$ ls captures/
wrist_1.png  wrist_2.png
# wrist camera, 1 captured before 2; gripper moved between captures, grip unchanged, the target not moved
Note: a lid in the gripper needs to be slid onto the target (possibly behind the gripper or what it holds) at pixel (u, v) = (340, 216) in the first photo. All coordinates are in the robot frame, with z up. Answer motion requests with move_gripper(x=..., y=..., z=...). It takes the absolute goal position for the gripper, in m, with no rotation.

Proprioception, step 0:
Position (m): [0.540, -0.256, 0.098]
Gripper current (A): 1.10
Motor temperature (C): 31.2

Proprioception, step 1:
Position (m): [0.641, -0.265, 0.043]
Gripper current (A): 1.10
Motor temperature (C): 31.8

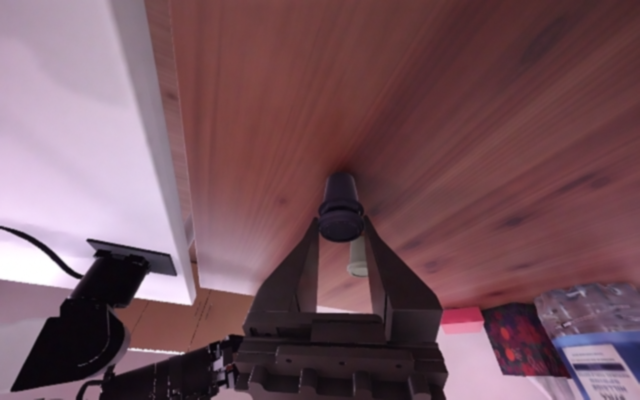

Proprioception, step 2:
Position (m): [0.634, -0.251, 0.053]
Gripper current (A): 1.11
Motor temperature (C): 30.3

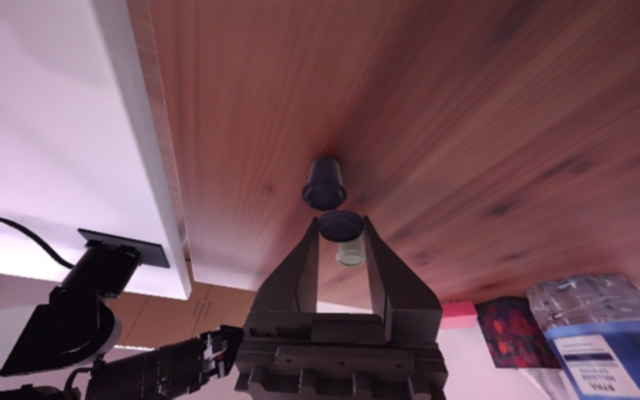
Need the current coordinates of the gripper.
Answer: [0.634, -0.251, 0.053]

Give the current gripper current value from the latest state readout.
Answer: 1.11 A
